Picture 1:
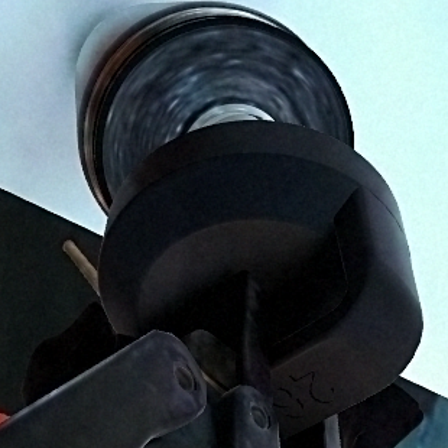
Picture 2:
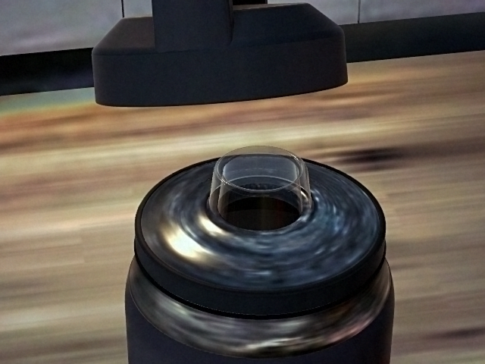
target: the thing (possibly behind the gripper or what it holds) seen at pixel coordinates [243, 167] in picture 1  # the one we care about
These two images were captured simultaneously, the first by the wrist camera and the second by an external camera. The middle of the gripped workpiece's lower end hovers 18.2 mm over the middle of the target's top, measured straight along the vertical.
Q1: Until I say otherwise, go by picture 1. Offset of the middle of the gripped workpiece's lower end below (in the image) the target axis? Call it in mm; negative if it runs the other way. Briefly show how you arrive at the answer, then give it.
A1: Leading end at x=256, y=251, target at x=243, y=167
Gap along the axis ≈ 18.2 mm
Pushed straight on, it lands at x=242, y=232
Its miss has a component of 64.6 px toward the bottom of the picture
Scale that way ≈ 3.56 px/mm
Offset = 64.6 / 3.56 = 18.1 mm
Final answer: 18.1
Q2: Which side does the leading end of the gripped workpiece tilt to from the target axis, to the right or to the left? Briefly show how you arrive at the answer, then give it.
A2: Leading end at x=256, y=251
10 mm back along its center line: x=256, y=276
If it were straight, that would be at x=265, y=263
The difference has a component of 8.4 px to the left
At about 4.01 px/mm, that's 8.4 / 4.01 = 2.1 mm
Its rear end leans asin(2.1 / 10) = 12° that way, so its leading end points to the right
Final answer: right
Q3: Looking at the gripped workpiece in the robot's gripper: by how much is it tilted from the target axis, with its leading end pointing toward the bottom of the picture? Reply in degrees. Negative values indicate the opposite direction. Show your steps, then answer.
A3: Leading end at x=256, y=251
10 mm back along its center line: x=256, y=276
If it were straight, that would be at x=265, y=263
The difference has a component of 13.4 px toward the bottom of the picture
At about 3.87 px/mm, that's 13.4 / 3.87 = 3.5 mm
Its rear end leans asin(3.5 / 10) = 20° that way, so its leading end points toward the top of the picture
Final answer: -20
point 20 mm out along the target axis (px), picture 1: x=260, y=182
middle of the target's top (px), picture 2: x=260, y=168
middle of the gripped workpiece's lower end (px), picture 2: x=221, y=91
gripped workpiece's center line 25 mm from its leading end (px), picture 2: x=215, y=7
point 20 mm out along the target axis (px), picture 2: x=261, y=109
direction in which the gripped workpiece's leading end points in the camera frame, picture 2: [0.08, 0.98, 0.16]
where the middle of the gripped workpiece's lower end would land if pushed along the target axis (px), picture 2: x=222, y=144
